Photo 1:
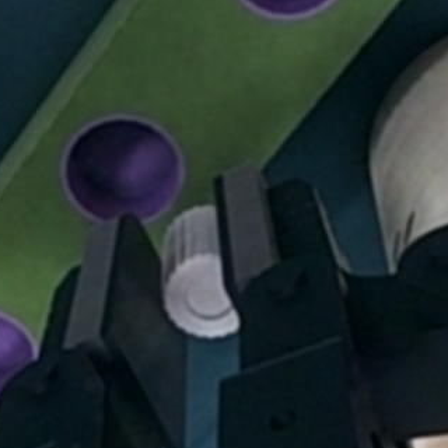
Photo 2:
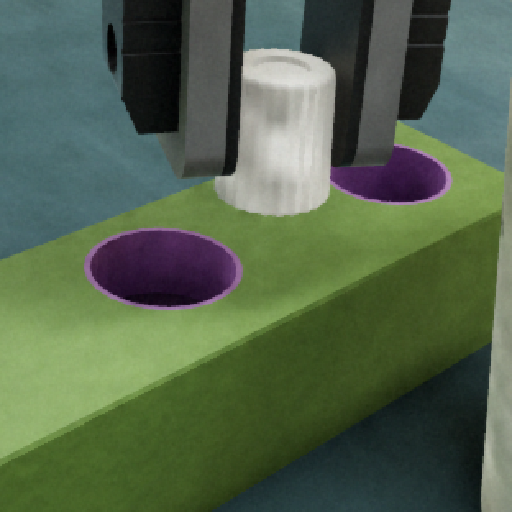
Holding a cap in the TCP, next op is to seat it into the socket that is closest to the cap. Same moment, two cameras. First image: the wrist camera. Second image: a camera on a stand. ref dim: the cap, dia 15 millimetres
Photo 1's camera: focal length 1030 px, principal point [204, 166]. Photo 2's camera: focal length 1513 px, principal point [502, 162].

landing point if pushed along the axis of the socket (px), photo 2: [260, 302]
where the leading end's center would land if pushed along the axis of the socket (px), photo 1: [204, 199]
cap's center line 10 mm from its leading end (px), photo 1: [209, 273]
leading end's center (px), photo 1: [208, 246]
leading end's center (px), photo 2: [271, 192]
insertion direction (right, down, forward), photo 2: [-0.16, 0.88, 0.45]
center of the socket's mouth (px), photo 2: [164, 267]
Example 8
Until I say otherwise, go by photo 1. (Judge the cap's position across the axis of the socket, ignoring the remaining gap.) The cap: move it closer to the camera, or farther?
Closer
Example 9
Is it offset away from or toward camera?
Away
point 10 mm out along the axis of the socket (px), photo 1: [120, 197]
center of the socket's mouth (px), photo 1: [122, 172]
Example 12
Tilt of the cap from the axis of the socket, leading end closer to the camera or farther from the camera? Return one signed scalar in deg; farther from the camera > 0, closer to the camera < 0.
4
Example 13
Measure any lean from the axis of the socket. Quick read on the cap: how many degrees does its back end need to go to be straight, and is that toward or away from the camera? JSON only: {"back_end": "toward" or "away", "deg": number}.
{"back_end": "away", "deg": 4}
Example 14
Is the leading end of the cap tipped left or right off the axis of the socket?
right
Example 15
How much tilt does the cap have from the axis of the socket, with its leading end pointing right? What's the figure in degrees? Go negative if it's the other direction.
2
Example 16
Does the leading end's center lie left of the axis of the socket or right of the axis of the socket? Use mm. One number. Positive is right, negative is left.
15
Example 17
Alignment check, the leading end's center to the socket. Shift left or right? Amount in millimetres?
15 mm left
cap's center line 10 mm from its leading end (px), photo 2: [276, 122]
